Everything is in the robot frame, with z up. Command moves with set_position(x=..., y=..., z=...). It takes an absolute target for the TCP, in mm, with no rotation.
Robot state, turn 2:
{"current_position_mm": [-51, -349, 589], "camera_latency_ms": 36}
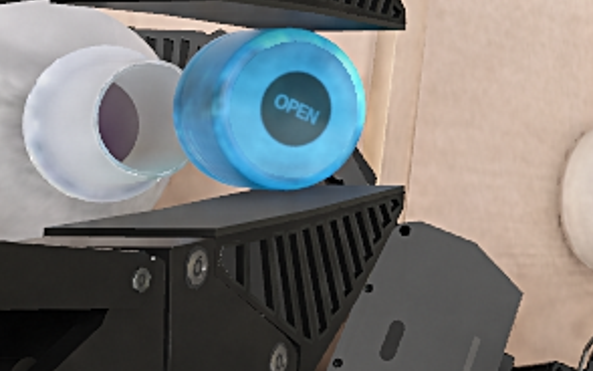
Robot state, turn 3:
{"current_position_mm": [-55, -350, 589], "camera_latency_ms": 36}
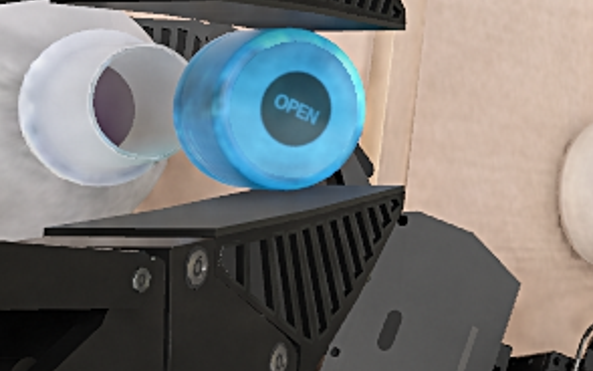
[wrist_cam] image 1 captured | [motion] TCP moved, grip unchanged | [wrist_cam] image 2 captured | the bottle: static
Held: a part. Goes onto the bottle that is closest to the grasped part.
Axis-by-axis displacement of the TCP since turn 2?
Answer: [-4, -1, 0]
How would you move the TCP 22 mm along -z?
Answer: set_position(x=-55, y=-350, z=567)
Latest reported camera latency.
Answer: 36 ms
